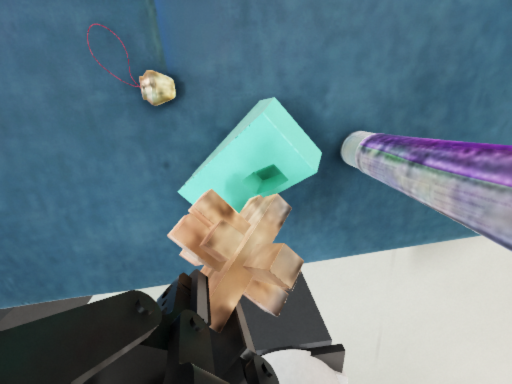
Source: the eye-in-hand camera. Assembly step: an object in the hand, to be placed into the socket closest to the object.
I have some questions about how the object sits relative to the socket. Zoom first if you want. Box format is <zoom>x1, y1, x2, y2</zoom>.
<zoom>170, 100, 380, 310</zoom>
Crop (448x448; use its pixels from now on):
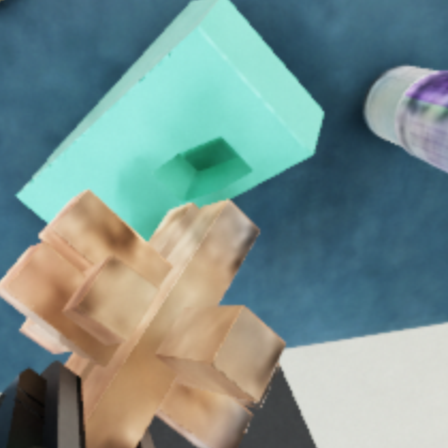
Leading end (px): (212, 218)
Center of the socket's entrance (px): (200, 171)
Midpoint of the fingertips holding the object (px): (73, 441)
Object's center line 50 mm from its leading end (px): (115, 370)
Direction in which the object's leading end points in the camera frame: [0.50, -0.72, 0.48]
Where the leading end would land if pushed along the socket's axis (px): (221, 198)
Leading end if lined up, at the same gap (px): (190, 191)
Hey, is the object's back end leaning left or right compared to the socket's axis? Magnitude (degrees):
Left, 7°
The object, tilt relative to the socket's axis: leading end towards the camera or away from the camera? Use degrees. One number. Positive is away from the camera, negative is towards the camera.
-15
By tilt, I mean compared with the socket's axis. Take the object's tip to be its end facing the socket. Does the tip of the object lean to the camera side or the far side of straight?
It leans to the camera side, by 15°.
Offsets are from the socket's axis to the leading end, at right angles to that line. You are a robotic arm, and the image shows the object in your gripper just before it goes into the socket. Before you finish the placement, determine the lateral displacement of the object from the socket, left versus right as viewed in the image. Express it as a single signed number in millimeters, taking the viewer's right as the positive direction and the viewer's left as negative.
+9 mm
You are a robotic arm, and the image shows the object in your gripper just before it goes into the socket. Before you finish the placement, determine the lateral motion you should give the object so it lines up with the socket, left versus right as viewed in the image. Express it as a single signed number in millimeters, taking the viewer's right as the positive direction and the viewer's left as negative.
-9 mm
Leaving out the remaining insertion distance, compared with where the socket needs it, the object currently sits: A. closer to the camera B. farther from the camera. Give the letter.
B
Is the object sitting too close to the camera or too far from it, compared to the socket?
Too far
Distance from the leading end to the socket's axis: 11 mm
